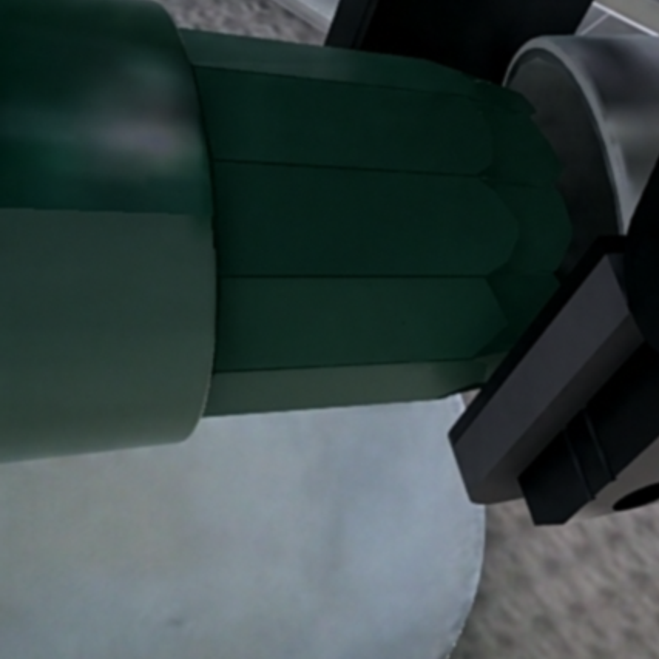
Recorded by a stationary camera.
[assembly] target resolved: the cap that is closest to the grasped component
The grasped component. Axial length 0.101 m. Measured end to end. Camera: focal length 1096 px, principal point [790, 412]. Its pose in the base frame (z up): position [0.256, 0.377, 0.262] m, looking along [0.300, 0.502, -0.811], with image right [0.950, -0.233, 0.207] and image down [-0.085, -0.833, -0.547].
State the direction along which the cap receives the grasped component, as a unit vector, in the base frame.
[0.97, 0.23, -0.12]

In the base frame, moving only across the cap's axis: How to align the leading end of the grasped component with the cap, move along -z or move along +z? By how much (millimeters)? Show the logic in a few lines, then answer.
Move down in the image ≈ -0.1 mm, along [0.09, -0.75, -0.66]
Move farther from the camera ≈ -0.2 mm, along [-0.24, 0.63, -0.74]
z: -0.1 × -0.66 + -0.2 × -0.74 = 0.2 mm
Answer: 0.2 mm +z

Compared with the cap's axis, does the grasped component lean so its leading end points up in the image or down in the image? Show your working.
Leading end at [503, 236]
30 mm back along its center line: [180, 228]
If it were straight, that would be at [180, 278]
The difference has a component of 48.9 px up in the image
At about 11.62 px/mm, that's 48.9 / 11.62 = 4.2 mm
Its tail end leans asin(4.2 / 30) = 8° that way, so its leading end points down in the image
Answer: Down

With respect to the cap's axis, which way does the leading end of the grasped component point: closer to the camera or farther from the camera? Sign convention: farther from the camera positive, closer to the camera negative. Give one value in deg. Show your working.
If it were straight, the grasped component would be seen about 73° from end-on
It's seen about 64° from end-on
Its tail end leans 73 - 64 = 9° closer to the camera, so its leading end points farther from the camera
Answer: +9

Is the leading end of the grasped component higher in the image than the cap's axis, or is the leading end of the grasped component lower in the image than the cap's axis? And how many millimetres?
0.1 mm lower

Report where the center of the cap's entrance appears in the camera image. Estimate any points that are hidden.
[555, 228]

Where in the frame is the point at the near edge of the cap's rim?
[619, 220]

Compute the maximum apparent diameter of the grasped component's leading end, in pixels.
291

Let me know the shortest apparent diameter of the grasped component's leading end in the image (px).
128

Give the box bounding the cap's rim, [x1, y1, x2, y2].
[499, 59, 624, 384]

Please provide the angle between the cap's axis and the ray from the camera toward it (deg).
70

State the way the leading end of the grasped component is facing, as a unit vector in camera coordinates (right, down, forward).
[0.76, -0.08, 0.64]

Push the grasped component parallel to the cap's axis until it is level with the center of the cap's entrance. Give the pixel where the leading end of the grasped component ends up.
[555, 229]
